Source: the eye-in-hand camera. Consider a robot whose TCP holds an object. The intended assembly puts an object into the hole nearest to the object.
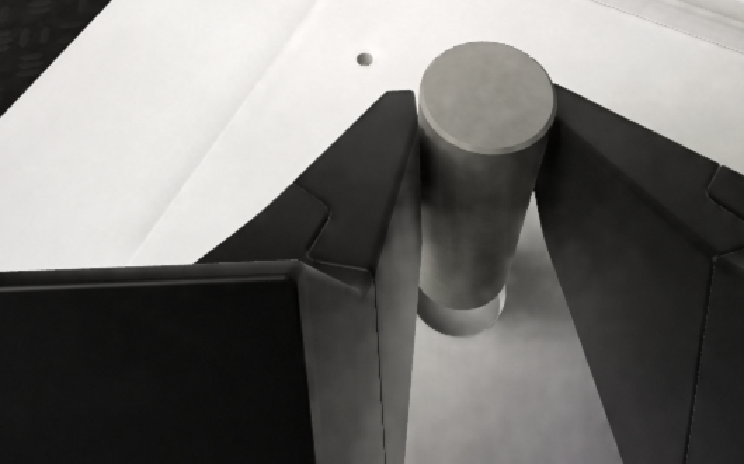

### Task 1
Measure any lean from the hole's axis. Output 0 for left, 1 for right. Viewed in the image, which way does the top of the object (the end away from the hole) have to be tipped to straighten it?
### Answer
1
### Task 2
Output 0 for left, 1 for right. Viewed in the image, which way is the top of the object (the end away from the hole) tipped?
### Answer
0
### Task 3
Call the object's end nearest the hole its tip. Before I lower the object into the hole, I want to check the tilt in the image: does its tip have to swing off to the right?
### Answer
No
